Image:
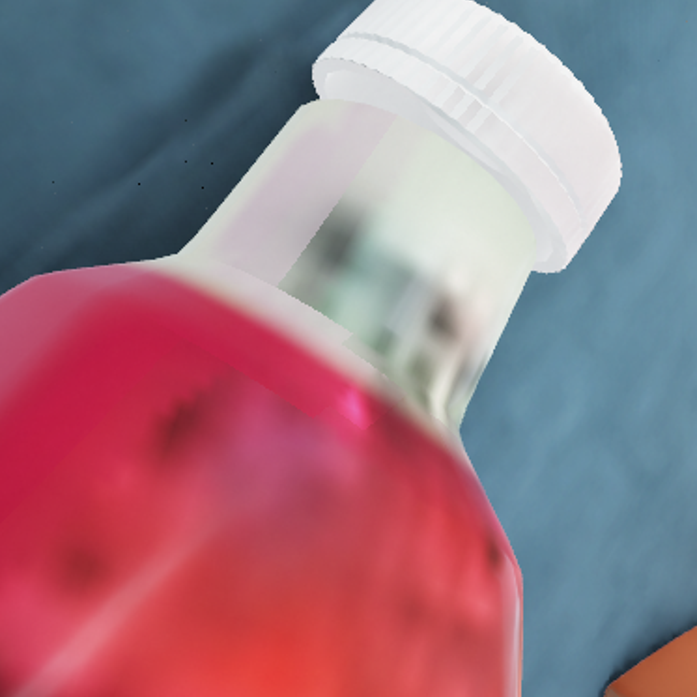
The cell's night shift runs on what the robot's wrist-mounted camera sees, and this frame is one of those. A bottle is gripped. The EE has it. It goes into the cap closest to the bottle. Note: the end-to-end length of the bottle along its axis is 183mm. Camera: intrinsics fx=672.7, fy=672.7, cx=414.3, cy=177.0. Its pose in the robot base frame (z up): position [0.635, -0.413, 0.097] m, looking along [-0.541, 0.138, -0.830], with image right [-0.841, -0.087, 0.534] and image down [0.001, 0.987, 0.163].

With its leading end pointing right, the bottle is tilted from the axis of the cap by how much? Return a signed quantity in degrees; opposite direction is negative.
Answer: -7

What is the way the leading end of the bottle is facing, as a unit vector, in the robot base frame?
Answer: [-0.64, -0.74, -0.20]

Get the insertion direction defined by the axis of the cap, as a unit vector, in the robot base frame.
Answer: [-0.66, -0.75, 0.00]

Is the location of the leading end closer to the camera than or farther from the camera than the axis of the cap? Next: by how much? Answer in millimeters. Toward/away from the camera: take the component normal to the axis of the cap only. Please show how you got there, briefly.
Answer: Leading end at (410, 195), cap at (433, 171)
Gap along the axis ≈ 4.7 mm
Pushed straight in, it lands at (434, 166)
Its miss has a component of 5.0 px closer to the camera
Scale that way ≈ 2.3 px/mm
Offset = 5.0 / 2.3 = 2.2 mm
Answer: closer, 2.2 mm

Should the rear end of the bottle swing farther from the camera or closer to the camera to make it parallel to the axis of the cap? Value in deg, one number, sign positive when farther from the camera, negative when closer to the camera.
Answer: 9

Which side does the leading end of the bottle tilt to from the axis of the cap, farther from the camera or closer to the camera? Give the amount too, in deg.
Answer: farther, 9°

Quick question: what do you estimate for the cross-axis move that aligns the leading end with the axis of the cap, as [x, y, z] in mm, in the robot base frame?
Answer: [-1.0, 0.9, -1.7]
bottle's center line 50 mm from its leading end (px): (131, 632)
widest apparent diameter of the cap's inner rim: 286 px
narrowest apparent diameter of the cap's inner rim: 82 px
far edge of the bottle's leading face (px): (383, 231)
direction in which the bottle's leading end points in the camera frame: [0.49, -0.77, 0.41]
